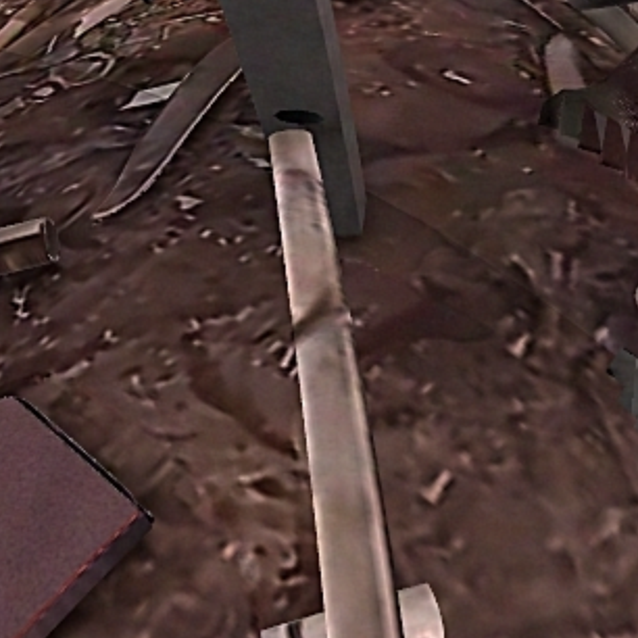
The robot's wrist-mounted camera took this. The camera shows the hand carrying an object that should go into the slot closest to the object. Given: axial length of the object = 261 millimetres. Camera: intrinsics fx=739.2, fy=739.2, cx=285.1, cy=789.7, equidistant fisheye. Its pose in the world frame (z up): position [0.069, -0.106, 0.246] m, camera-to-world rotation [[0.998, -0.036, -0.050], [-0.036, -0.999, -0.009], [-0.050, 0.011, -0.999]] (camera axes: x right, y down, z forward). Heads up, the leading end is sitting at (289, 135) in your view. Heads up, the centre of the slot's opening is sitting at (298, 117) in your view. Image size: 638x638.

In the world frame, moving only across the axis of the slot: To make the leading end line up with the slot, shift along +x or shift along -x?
+x
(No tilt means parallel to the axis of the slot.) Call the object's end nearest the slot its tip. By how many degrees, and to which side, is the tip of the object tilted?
9° to the left
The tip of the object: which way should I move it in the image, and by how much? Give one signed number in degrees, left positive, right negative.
-9°
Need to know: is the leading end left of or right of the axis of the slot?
Left
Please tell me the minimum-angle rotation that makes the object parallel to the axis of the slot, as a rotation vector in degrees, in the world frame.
[13, -2, -12]
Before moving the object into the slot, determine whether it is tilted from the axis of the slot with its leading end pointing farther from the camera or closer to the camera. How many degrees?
Farther, 16 degrees
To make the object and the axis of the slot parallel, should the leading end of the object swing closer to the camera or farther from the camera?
Closer
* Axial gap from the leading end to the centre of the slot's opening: 11 mm
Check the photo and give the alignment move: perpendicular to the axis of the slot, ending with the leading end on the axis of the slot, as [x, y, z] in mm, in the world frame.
[1.8, -0.3, -0.2]
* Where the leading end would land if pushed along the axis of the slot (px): (293, 116)
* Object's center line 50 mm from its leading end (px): (302, 205)
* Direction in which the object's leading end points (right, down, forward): [-0.07, -0.97, 0.22]
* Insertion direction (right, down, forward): [0.13, -0.99, -0.02]
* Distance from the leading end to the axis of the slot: 2 mm
